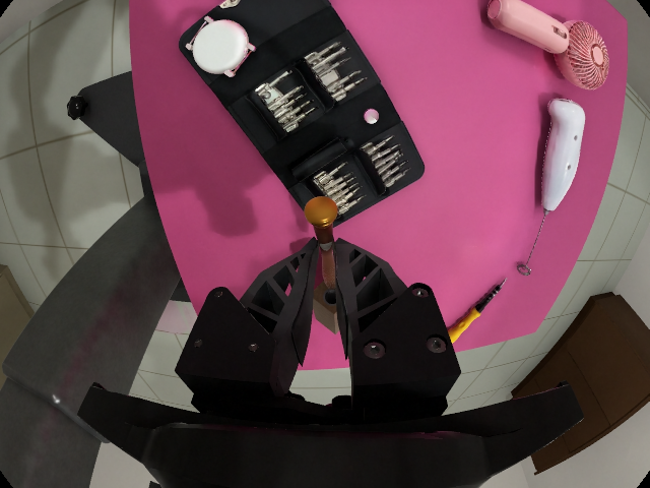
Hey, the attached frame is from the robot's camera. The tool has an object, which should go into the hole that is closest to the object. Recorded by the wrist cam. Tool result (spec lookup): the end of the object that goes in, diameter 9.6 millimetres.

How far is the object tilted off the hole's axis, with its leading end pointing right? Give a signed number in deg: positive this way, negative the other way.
1
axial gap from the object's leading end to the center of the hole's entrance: 9.2 mm
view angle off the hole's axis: 22°
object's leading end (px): (331, 286)
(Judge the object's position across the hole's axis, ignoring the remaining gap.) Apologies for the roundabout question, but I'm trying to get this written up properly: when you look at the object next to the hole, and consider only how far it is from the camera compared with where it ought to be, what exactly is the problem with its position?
It's too far from the camera
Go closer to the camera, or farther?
Closer.
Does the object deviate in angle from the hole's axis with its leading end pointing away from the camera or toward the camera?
away
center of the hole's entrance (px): (332, 296)
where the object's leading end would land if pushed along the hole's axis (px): (332, 291)
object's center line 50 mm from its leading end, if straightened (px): (328, 248)
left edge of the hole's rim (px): (324, 297)
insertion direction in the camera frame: [0.05, 0.55, 0.83]
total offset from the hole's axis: 4.7 mm
